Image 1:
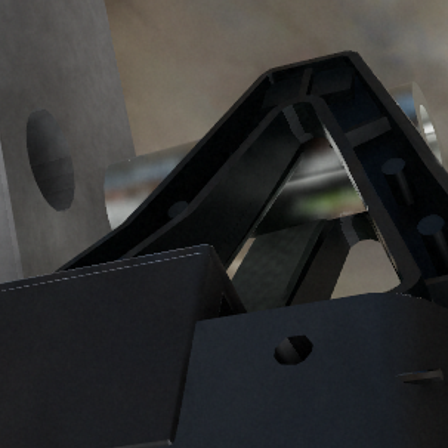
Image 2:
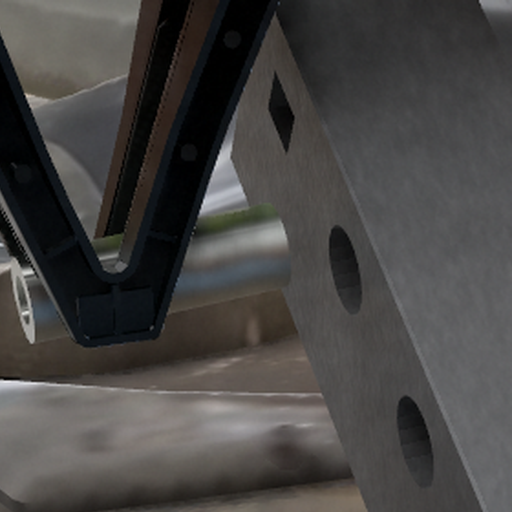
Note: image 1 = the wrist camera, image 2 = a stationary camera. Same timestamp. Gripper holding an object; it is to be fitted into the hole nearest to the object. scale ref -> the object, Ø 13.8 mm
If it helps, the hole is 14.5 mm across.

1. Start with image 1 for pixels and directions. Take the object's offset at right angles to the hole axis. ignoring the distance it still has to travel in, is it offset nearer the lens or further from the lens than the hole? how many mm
further from the lens, 1 mm
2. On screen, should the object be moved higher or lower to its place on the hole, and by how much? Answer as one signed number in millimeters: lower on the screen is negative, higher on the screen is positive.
+10 mm
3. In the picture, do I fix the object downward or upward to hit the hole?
Fix it upward in the picture.
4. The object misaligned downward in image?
Yes
